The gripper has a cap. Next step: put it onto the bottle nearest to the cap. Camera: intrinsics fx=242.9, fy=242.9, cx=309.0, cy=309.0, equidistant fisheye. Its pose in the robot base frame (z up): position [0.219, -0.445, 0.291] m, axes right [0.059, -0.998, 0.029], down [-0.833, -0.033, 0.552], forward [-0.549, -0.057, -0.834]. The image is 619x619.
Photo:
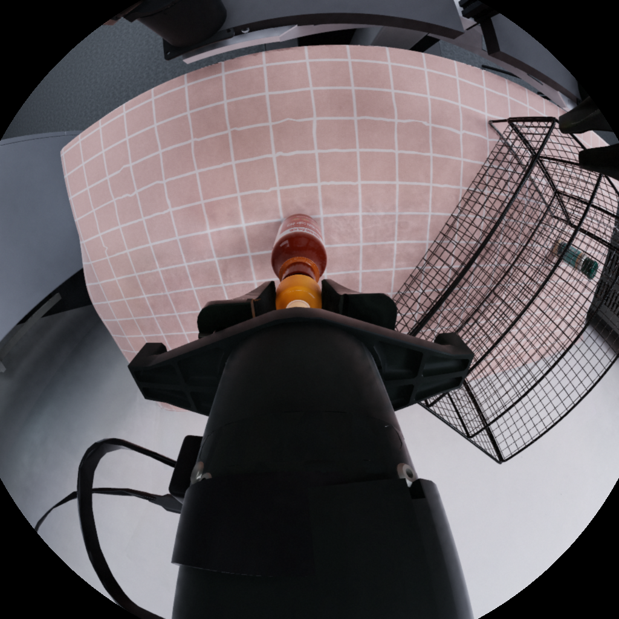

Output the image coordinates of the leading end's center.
(298, 295)

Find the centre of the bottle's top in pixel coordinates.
(298, 286)

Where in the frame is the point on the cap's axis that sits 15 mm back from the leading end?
(298, 305)

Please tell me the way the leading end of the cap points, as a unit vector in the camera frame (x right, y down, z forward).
[-0.05, -0.49, 0.87]

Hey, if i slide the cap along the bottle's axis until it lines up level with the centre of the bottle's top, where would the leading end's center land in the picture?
(298, 292)

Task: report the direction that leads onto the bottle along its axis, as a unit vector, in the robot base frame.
[0.00, 0.00, -1.00]

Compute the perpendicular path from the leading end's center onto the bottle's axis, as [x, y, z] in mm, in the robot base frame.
[4.5, 0.3, 0.0]

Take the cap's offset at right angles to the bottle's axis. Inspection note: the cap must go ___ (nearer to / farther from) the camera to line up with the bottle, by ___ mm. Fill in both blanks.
Nearer to, 5 mm

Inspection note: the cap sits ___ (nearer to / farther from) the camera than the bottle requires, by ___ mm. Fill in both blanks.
Farther from, 5 mm

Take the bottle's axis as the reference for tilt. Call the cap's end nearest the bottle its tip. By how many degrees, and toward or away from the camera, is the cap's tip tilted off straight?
4 degrees, away from the camera.

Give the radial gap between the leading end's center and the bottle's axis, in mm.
5 mm
